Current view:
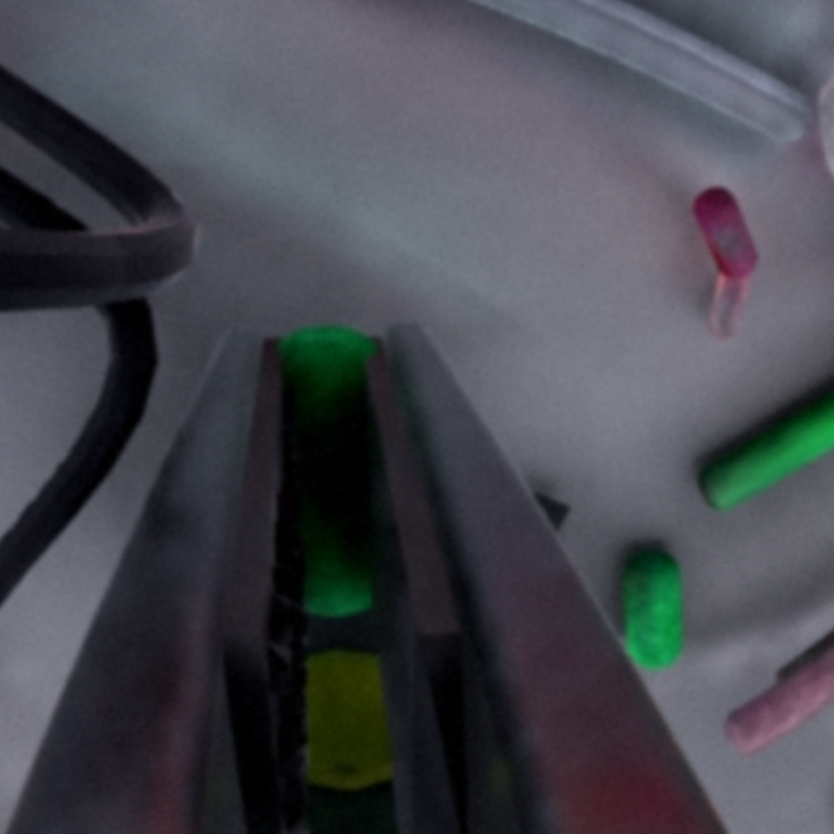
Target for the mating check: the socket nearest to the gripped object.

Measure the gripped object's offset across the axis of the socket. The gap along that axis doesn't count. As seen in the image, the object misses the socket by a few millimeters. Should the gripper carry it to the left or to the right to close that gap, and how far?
To the right, 0.7 mm
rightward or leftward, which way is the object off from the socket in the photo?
leftward
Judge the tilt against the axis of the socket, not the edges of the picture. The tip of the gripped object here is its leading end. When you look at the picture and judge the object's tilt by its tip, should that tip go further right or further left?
The tip should go further left.
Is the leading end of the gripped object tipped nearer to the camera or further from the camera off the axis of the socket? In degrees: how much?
4° nearer
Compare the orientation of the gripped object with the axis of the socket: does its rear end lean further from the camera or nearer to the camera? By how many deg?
4° further
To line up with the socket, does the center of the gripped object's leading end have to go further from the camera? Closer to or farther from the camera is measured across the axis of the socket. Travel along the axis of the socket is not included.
no
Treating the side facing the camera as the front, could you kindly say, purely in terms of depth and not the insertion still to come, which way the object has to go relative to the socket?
Toward the front
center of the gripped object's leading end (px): [335, 601]
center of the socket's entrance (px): [343, 714]
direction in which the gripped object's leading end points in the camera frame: [0.04, 0.91, 0.41]
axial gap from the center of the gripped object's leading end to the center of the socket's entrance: 6.7 mm
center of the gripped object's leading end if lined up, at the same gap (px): [343, 663]
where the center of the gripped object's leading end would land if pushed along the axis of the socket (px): [336, 650]
